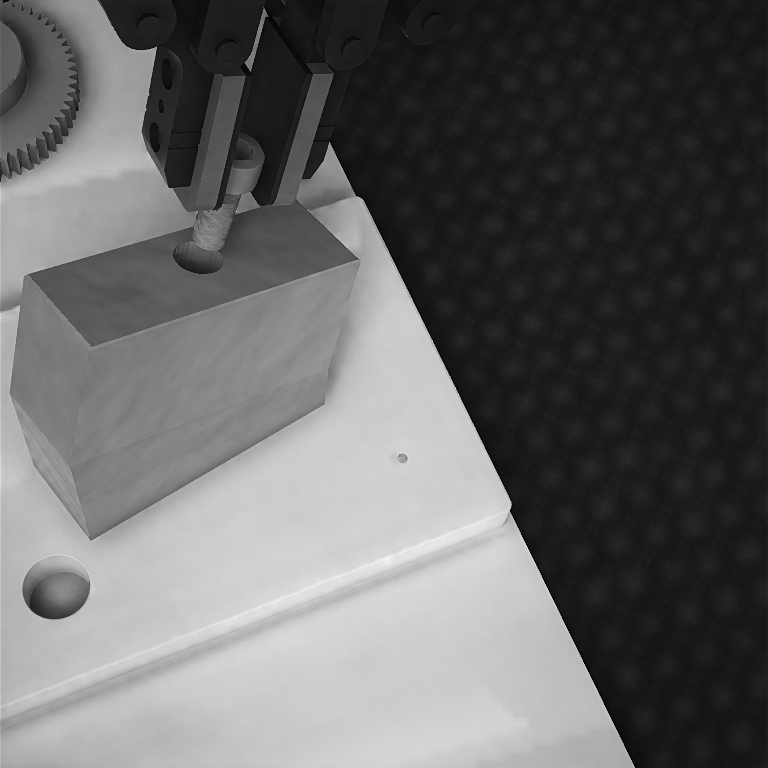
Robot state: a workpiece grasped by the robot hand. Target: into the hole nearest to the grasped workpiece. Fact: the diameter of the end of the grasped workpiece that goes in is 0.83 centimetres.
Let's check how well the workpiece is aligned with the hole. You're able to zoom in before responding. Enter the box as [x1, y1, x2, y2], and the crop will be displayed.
[70, 90, 280, 300]
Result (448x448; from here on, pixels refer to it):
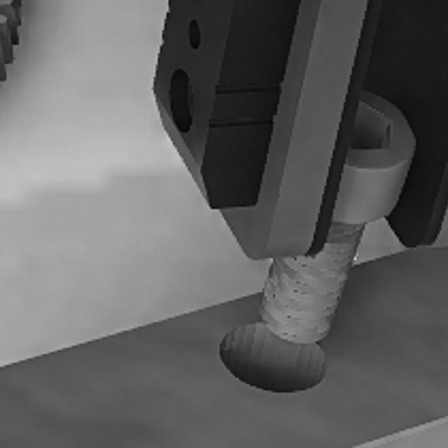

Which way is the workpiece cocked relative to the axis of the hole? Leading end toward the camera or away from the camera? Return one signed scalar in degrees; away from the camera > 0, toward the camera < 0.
6

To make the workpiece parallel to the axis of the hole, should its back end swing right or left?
Left

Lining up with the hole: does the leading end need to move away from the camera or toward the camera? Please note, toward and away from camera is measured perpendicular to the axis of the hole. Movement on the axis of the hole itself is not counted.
Toward

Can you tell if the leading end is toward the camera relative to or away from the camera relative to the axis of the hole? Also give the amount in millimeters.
3.6 mm away

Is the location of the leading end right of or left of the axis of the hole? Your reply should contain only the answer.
Right

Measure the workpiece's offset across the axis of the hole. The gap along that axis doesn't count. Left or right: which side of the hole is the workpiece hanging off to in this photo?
right
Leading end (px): (294, 316)
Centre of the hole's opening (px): (273, 357)
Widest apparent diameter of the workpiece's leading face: 76 px
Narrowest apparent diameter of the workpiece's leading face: 51 px
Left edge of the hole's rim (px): (219, 345)
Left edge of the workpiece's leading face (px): (257, 306)
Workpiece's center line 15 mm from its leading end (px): (326, 218)
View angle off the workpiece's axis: 47 degrees
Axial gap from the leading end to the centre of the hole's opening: 3.4 mm
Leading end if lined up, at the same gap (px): (279, 333)
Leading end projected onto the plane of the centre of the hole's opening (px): (288, 340)
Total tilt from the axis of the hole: 7 degrees
